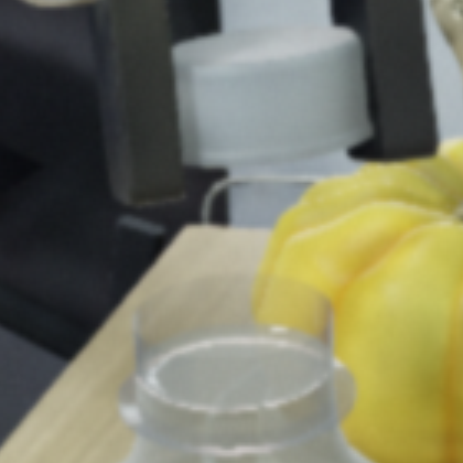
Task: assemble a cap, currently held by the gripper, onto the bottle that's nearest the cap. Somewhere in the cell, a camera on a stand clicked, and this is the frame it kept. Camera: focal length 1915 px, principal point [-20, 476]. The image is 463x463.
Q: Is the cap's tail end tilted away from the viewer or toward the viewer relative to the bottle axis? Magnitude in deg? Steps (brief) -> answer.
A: If it were straight, the cap would be seen about 70° from end-on
It's seen about 77° from end-on
Its tail end leans 77 - 70 = 7° away from the viewer, so its bottom points toward the viewer
Answer: 7 degrees away
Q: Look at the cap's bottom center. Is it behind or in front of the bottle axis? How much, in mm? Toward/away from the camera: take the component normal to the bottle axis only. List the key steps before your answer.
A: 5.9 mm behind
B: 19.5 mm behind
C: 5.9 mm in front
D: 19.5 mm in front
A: Bottom at [264, 138], bottle at [233, 365]
Gap along the axis ≈ 23.2 mm
Pushed straight on, it lands at [270, 299]
Its miss has a component of 63.7 px away from the viewer
Scale that way ≈ 3.26 px/mm
Offset = 63.7 / 3.26 = 19.5 mm
Answer: B
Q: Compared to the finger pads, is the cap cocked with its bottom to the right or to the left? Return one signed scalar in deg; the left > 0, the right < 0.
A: 0
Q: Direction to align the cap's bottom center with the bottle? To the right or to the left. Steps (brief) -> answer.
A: Bottom at [264, 138], bottle at [233, 365]
Gap along the axis ≈ 23.2 mm
Pushed straight on, it lands at [270, 299]
Its miss has a component of 39.5 px to the right
Scale that way ≈ 7.6 px/mm
Offset = 39.5 / 7.6 = 5.2 mm
Answer: Left
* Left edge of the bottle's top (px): [134, 370]
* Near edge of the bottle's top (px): [234, 411]
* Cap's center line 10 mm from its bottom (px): [258, 62]
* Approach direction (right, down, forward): [0.11, 0.87, 0.49]
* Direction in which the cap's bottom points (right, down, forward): [0.13, 0.92, 0.37]
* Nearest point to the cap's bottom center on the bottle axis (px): [225, 196]
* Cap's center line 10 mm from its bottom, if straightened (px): [261, 64]
